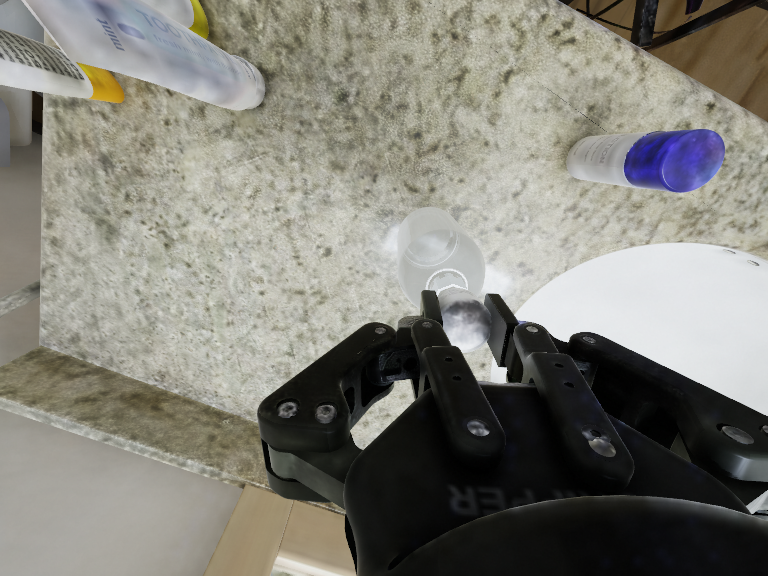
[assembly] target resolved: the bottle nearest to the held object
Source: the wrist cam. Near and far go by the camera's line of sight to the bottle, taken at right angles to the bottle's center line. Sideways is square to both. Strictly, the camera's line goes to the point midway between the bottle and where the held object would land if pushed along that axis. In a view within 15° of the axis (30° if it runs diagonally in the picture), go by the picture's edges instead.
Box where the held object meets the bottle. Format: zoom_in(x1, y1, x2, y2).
zoom_in(390, 240, 490, 340)
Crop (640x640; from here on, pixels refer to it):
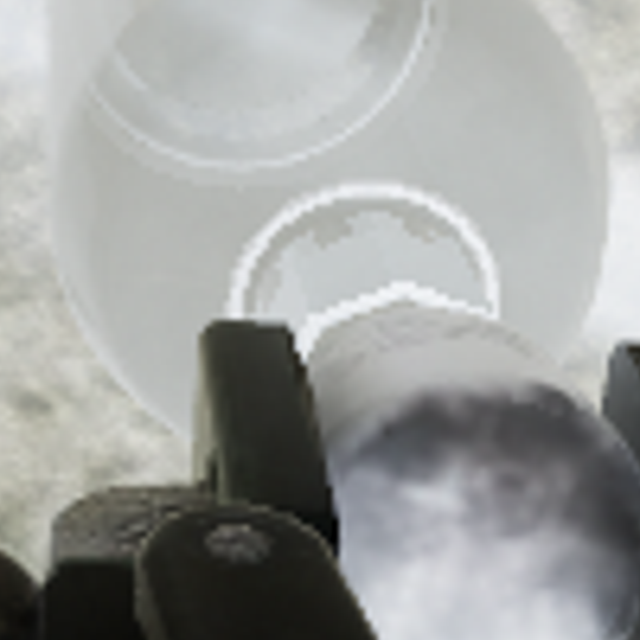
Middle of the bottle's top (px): [396, 398]
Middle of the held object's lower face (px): [424, 468]
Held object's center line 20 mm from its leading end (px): [467, 550]
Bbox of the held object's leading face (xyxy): [257, 307, 592, 623]
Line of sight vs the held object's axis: 20°
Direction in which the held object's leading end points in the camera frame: [0.06, -0.24, 0.97]
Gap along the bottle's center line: 13.9 mm
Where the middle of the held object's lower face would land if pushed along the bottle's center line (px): [399, 400]
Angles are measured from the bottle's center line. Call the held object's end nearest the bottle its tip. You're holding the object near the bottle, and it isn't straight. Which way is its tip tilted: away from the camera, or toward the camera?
away
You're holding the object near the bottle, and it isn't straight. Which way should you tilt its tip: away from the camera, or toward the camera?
toward
